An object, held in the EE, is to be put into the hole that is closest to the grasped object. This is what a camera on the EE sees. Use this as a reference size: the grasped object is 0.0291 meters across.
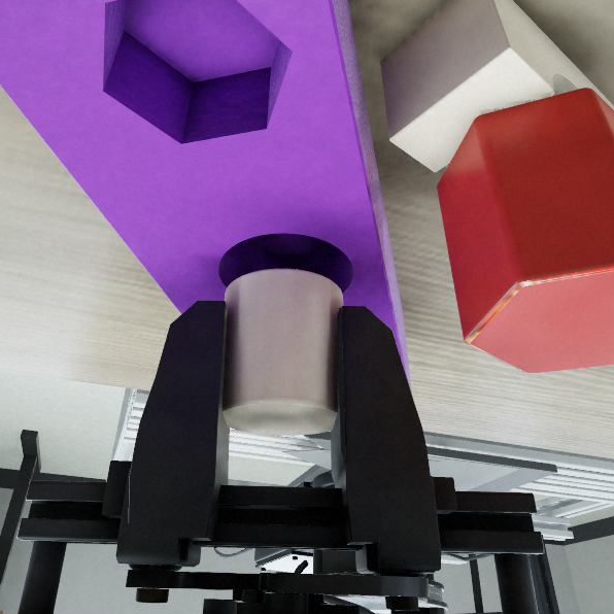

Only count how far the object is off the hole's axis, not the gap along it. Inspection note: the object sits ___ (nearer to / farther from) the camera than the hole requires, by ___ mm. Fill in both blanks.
Farther from, 2 mm
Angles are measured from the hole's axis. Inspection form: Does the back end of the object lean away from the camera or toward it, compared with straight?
The back end leans 5.4° away from the camera.
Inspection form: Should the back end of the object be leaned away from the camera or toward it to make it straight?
The back end should be leaned 5.4° toward the camera.
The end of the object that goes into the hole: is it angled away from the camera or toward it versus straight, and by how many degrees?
Toward the camera, 5.4°
